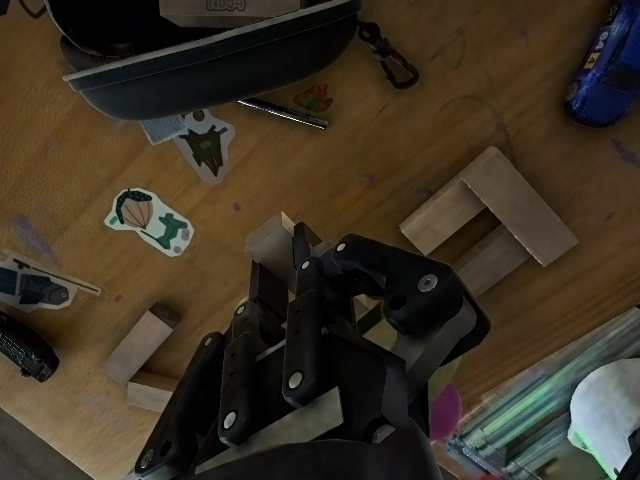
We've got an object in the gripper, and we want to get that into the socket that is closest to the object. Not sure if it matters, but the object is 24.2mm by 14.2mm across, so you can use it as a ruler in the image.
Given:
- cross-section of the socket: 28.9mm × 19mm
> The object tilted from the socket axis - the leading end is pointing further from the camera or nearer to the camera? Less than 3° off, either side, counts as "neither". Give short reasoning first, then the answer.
If it were straight, the object would be seen about 70° from end-on
It's seen about 50° from end-on
Its rear end leans 70 - 50 = 20° nearer to the camera, so its leading end points further from the camera
Answer: Further
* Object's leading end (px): (350, 311)
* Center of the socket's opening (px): (362, 325)
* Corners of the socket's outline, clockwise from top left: (346, 331), (379, 302), (381, 319), (345, 349)
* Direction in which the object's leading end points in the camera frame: [0.61, 0.62, 0.50]
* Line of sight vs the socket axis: 67°
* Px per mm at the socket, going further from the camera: 0.7
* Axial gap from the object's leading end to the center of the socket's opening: 11.0 mm
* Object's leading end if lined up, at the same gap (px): (349, 313)
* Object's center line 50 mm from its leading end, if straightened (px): (288, 255)
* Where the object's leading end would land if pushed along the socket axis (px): (363, 323)
